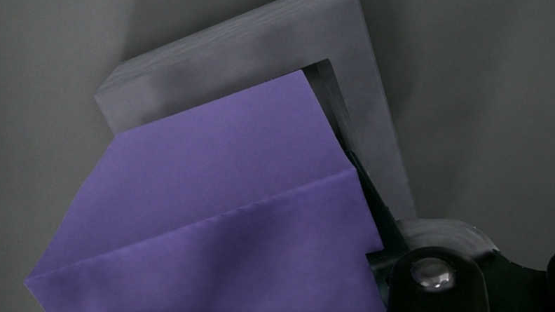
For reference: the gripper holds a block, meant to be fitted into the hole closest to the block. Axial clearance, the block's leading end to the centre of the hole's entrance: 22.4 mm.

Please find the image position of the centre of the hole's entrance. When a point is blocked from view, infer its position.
[272, 162]
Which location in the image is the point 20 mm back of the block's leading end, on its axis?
[239, 220]
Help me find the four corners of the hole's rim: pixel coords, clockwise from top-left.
[162, 121], [333, 55], [378, 201], [224, 253]
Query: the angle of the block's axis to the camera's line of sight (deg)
30
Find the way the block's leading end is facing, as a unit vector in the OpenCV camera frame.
[0.07, -0.34, 0.94]
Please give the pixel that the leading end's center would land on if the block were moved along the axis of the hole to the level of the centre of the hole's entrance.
[235, 153]
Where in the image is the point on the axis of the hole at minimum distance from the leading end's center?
[283, 193]
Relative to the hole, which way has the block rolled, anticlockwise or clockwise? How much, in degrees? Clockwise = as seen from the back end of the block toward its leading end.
0°
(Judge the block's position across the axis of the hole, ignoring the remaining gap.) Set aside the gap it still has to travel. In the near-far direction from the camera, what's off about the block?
It's too near the camera.
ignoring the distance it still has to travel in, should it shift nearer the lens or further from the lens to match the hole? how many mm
further from the lens, 6.9 mm
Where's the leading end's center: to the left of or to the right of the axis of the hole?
left
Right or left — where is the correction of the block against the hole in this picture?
Right
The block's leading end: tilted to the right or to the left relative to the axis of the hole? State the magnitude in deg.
5° right
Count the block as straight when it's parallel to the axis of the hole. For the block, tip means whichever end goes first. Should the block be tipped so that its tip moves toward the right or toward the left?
Its tip should move toward the left.
